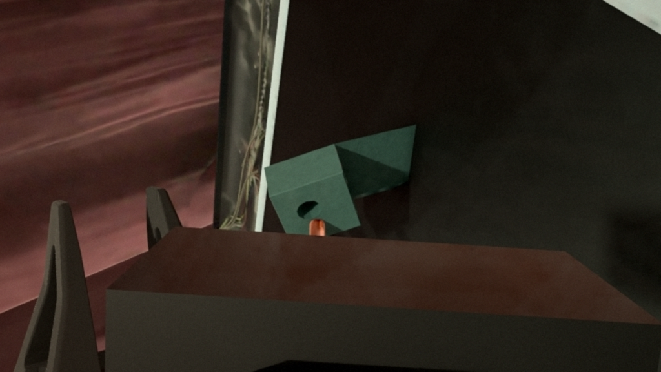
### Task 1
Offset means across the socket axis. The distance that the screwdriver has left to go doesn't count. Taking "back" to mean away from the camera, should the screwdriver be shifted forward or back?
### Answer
forward
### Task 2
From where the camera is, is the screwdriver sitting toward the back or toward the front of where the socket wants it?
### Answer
back
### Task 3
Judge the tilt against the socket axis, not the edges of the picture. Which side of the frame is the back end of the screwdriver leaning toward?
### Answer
Left
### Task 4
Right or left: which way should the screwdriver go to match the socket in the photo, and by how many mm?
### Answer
Left, 1.7 mm
